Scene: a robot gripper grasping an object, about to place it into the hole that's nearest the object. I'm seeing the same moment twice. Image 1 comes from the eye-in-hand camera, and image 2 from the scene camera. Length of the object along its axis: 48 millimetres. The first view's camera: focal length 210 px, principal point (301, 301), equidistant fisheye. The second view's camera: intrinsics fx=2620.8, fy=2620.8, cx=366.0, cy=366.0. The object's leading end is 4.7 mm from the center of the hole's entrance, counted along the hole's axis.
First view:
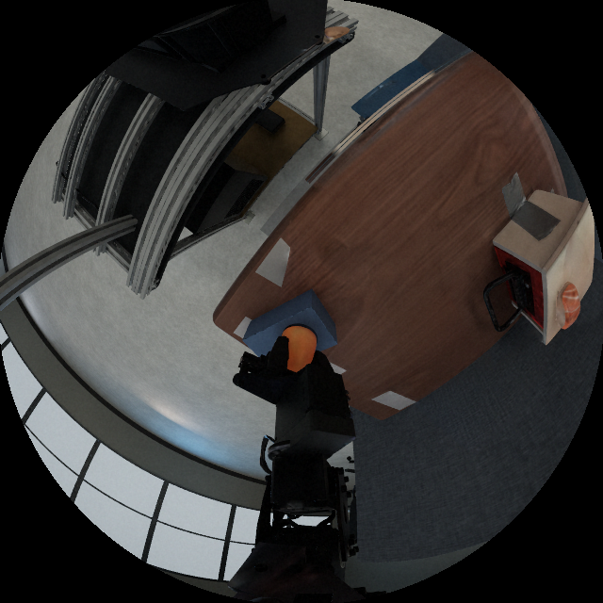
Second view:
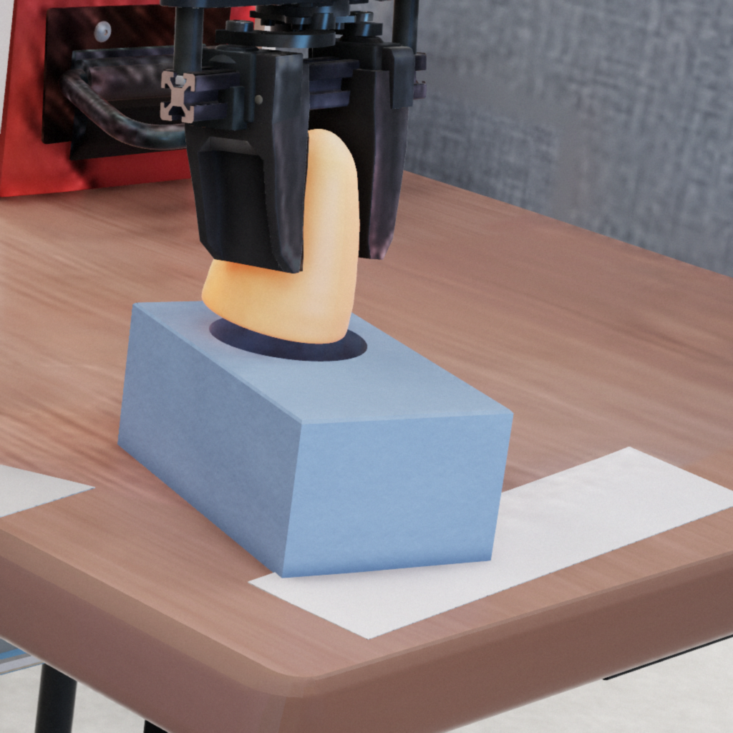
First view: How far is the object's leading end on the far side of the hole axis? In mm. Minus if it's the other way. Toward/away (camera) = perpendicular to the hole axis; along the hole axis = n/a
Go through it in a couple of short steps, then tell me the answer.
The first view: leading end at (298, 338), hole at (299, 338)
The second view: leading end at (273, 316), hole at (288, 336)
Let g be the gap along the axis, d the offset away from the first view's camera, and s the offset to the right in the first view
s ≈ -0.6 mm
In the first view it looks -0.2 mm out along the axis: 0.65 g + 0.76 d = -0.2
In the second view it looks 4.5 mm out along the axis: 0.96 g - 0.04 d + 0.28 s = 4.5
Solving: g = 4.7 mm, d = -4.3 mm
Answer: -4.3

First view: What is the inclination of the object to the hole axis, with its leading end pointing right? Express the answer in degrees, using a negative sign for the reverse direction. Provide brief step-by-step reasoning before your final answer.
Leading end at (298, 338)
30 mm back along its center line: (295, 362)
If it were straight, that would be at (296, 359)
The difference has a component of 0.4 px left
At about 1.1 px/mm, that's 0.4 / 1.1 = 0.4 mm
Its back end leans asin(0.4 / 30) = 1° that way, so its leading end points right
Answer: 1

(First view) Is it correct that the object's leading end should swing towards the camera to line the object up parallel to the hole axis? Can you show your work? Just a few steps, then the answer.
If it were straight, the object would be seen about 40° from end-on
It's seen about 49° from end-on
Its back end leans 49 - 40 = 9° away from the camera, so its leading end points towards the camera
Answer: No

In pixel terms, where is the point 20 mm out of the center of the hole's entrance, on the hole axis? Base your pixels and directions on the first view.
(298, 351)

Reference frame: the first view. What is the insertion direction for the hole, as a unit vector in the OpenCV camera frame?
[0.06, -0.50, 0.86]

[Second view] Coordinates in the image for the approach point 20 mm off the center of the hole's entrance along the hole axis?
(298, 257)

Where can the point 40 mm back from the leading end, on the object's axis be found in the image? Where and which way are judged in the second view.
(316, 160)

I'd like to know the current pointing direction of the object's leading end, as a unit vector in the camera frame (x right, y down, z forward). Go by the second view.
[-0.27, 0.91, 0.31]

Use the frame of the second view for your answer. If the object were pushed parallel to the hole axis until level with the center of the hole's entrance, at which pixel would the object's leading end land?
(270, 334)

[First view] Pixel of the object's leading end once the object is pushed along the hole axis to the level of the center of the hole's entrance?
(299, 335)
